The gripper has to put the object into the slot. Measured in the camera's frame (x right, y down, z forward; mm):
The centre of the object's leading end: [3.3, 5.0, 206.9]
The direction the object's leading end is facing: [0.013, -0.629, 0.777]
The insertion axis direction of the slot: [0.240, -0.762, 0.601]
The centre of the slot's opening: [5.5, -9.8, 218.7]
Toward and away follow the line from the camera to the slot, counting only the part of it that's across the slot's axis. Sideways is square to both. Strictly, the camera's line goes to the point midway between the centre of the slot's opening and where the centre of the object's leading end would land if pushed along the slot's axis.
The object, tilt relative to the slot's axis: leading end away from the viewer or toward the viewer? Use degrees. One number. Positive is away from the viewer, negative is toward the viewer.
+15
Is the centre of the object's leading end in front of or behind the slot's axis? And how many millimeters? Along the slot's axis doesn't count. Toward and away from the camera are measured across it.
0.5 mm in front
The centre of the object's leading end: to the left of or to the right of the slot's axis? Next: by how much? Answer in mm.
2.4 mm right
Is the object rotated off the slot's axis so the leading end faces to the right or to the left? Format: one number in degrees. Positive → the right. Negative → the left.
-11
